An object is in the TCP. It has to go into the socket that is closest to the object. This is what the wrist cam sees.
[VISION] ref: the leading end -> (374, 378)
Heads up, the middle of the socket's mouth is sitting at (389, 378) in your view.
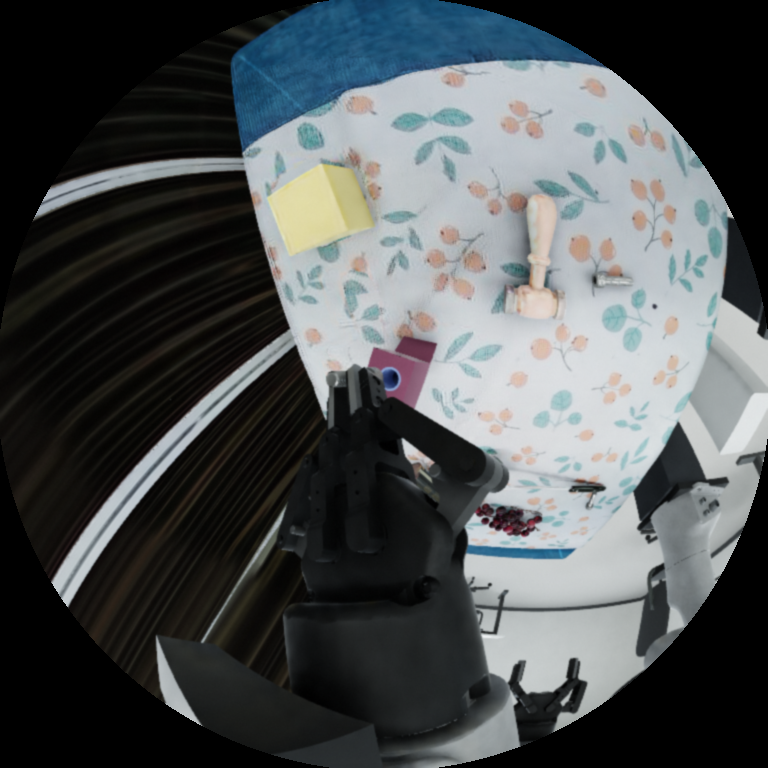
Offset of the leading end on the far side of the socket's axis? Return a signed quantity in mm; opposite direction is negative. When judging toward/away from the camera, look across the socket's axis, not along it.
-6
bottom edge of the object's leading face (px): (375, 389)
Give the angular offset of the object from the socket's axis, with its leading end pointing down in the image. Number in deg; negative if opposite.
+1
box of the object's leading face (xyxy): [365, 367, 384, 389]
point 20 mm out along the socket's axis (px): (380, 379)
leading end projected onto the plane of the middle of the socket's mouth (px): (395, 376)
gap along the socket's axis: 43 mm
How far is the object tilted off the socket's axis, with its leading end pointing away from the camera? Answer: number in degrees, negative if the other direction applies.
-5
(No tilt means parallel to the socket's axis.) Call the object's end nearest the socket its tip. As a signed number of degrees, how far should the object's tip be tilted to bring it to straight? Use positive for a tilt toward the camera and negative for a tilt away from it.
-5°
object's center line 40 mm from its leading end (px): (341, 379)
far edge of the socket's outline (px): (380, 379)
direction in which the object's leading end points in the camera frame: [0.48, -0.03, 0.88]
